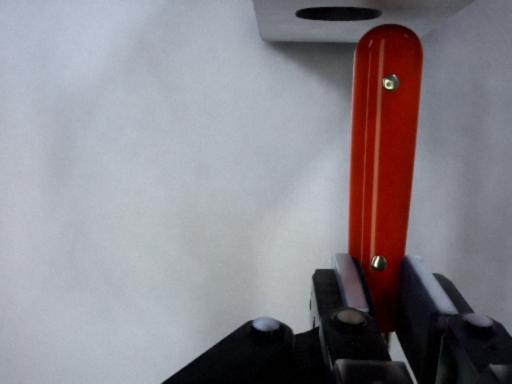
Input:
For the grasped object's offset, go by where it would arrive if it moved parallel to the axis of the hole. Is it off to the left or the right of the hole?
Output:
right

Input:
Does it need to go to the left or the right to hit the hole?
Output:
left

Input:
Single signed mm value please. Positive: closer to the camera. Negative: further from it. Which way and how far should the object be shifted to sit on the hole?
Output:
-2

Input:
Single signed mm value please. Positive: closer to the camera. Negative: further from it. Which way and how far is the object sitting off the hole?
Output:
2
